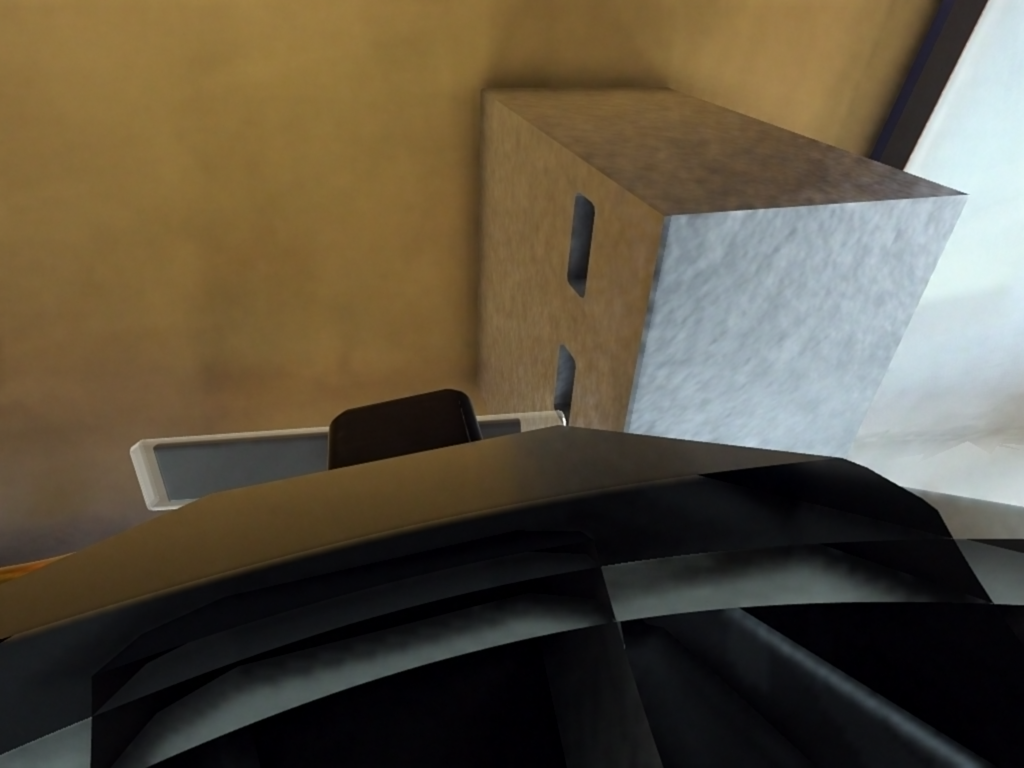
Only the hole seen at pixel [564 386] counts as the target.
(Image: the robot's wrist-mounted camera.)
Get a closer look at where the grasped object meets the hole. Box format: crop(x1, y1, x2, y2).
crop(460, 270, 790, 600)
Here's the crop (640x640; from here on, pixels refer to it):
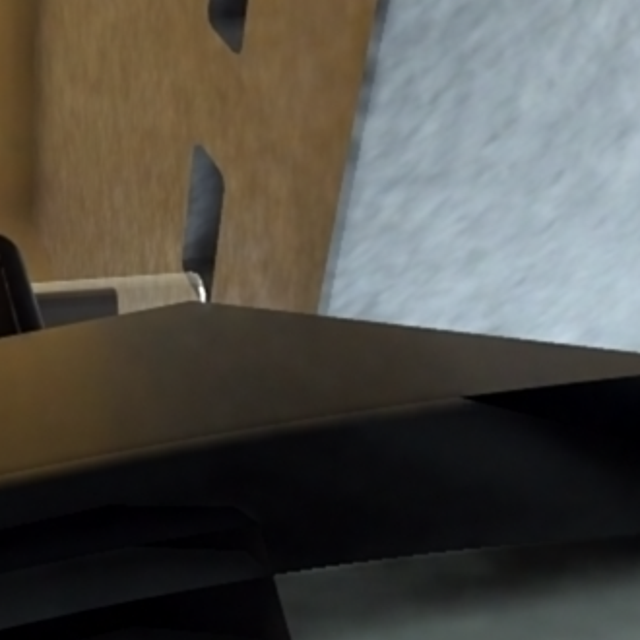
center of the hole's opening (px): (201, 226)
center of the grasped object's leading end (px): (204, 341)
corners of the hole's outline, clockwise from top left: (194, 135), (225, 178), (208, 314), (180, 268)
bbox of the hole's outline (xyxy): [180, 135, 225, 314]
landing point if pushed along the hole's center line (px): (248, 333)
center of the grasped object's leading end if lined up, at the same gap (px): (160, 232)

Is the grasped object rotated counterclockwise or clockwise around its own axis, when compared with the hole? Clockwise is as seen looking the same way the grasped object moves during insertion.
counterclockwise

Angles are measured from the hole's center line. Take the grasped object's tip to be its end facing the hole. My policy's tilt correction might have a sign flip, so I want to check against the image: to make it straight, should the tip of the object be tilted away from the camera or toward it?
The tip should be tilted away from the camera.

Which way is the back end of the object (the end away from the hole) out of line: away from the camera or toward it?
Away from the camera

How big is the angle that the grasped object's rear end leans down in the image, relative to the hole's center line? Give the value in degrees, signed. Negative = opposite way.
-5

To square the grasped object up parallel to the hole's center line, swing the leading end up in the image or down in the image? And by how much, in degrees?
5° up

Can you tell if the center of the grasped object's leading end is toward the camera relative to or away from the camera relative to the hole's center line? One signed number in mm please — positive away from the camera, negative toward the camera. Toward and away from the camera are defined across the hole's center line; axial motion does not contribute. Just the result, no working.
-6.8

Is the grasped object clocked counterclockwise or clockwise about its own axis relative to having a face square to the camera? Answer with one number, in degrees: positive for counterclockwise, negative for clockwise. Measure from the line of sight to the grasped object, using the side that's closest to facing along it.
-26
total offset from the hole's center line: 12.0 mm
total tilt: 17°
